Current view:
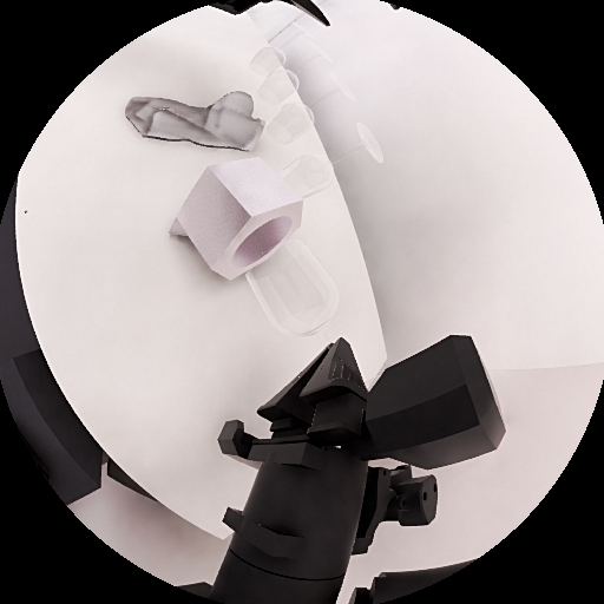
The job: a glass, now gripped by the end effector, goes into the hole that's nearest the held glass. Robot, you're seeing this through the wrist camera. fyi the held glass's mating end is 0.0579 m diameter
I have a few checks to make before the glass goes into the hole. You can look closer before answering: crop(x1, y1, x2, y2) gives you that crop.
crop(190, 190, 380, 380)
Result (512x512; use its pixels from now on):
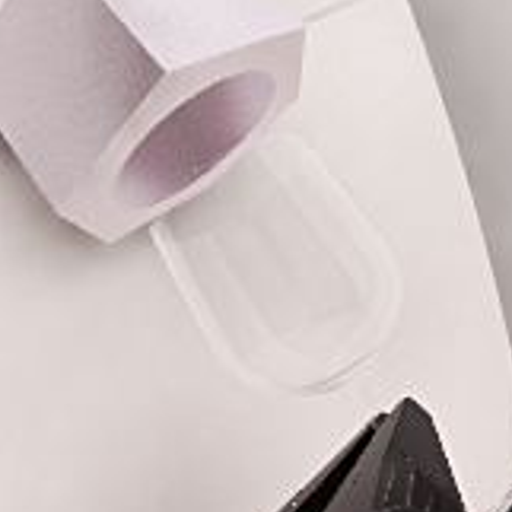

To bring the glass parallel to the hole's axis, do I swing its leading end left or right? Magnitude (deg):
left, 6°

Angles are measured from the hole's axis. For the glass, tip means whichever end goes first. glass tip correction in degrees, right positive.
-6

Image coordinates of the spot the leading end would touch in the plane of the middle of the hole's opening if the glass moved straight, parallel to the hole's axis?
x=200, y=153

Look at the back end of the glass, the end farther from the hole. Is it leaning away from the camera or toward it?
Toward it

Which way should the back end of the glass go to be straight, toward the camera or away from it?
Away from the camera, by 6°.

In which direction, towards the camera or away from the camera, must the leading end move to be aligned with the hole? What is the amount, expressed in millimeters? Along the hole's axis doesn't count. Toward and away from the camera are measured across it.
Can't tell exactly from this view: somewhere between 19 mm towards and 7 mm towards. I'd look again from closer, or from another side.

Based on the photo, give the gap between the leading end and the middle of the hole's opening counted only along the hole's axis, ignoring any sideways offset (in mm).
15 mm

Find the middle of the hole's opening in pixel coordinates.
x=196, y=144

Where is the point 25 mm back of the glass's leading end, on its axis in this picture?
x=273, y=256

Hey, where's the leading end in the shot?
x=229, y=188

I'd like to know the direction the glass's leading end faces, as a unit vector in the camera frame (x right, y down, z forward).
[-0.54, -0.83, 0.12]

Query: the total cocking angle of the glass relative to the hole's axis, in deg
8°
